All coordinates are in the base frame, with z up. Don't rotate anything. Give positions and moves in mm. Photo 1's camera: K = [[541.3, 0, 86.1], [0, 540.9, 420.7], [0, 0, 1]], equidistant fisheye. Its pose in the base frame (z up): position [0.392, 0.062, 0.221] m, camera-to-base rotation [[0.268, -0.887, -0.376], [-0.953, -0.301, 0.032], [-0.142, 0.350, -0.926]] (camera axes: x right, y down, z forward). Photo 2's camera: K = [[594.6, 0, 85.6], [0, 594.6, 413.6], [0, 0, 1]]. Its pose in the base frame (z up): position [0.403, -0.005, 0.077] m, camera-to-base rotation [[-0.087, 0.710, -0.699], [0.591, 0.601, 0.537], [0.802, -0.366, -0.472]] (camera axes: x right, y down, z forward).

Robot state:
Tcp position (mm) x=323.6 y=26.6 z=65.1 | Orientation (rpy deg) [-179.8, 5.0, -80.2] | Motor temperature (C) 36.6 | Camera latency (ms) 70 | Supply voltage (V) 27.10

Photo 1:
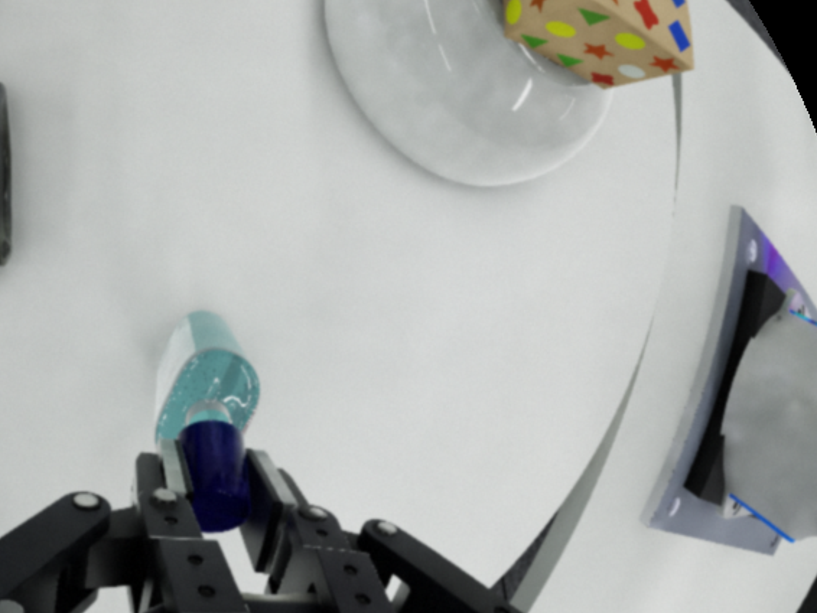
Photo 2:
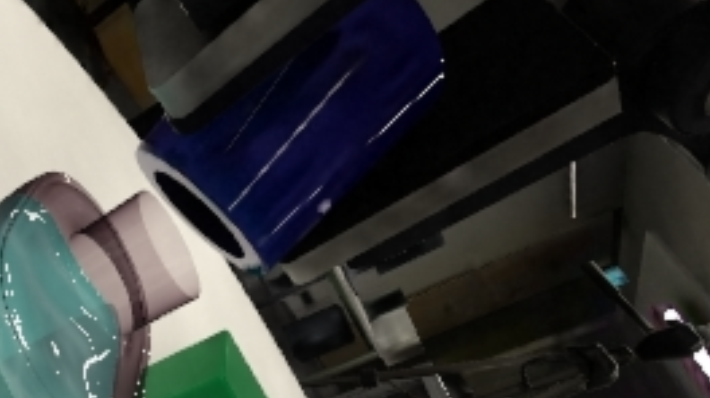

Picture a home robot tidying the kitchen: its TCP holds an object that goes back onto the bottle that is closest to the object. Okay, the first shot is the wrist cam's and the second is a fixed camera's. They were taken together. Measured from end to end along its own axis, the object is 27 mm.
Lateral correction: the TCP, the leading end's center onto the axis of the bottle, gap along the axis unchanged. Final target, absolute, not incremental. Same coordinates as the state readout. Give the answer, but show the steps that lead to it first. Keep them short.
Now at x=323.6 y=26.6 z=65.1
Move by x=1.8 y=0.7 z=0.0
x: 323.6 + 1.8 = 325.4
y: 26.6 + 0.7 = 27.3
z: 65.1 + 0.0 = 65.1
Final answer: x=325.4 y=27.3 z=65.1

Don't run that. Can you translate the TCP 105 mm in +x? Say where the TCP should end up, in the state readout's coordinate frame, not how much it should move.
x=428.6 y=26.6 z=65.1
